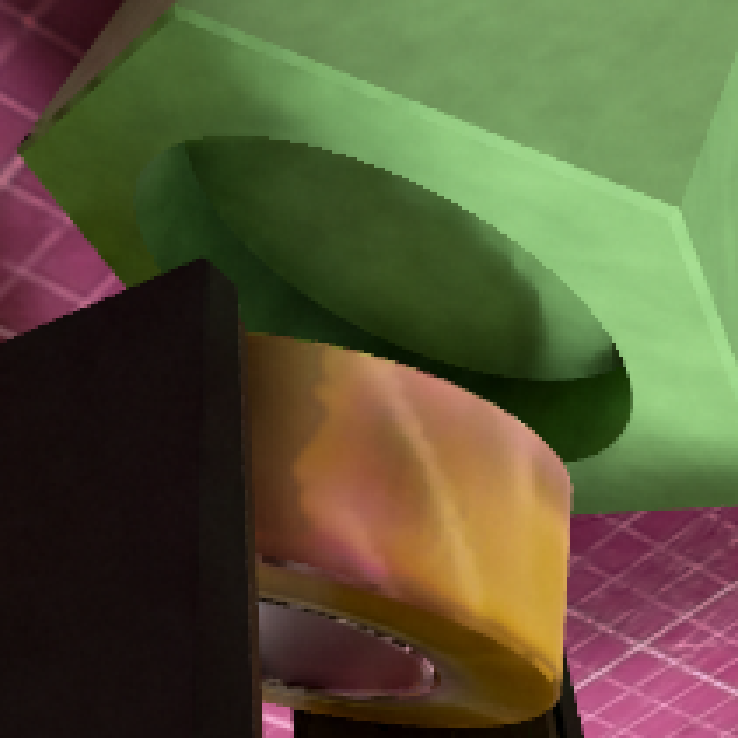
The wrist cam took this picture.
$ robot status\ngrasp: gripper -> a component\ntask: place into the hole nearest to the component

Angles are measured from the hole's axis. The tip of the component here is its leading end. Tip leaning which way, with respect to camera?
Away from the camera.
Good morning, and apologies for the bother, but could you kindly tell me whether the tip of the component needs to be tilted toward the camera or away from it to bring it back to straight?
Toward
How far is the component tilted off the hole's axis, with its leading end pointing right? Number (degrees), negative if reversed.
-15
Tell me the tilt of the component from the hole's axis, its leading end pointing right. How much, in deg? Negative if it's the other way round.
-15
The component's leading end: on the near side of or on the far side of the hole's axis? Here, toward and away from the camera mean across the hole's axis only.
far side
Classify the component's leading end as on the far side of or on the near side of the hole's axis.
far side
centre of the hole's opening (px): (364, 314)
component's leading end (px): (299, 452)
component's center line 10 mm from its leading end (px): (277, 569)
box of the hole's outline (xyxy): [135, 135, 632, 465]
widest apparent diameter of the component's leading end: 537 px
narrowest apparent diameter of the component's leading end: 194 px
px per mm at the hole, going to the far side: 5.0
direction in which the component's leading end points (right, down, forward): [0.21, -0.80, 0.56]
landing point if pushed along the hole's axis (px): (357, 335)
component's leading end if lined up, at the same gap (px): (304, 434)
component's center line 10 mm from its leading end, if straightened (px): (246, 558)
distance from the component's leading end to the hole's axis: 4.5 mm
